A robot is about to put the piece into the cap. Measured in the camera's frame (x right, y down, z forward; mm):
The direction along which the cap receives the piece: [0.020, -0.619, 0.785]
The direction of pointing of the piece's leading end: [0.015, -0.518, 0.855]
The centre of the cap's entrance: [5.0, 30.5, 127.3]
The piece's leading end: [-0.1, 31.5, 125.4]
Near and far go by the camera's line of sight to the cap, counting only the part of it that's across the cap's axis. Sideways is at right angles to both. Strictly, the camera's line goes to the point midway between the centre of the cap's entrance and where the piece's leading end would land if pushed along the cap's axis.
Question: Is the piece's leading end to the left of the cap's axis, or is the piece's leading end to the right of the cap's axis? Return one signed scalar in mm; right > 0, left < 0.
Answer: -5.0
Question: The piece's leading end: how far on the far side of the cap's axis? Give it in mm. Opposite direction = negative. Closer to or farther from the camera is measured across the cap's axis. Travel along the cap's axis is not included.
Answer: -0.4
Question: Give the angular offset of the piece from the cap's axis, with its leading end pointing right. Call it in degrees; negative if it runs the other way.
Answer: -0.4
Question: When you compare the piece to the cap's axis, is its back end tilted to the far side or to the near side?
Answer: Near side
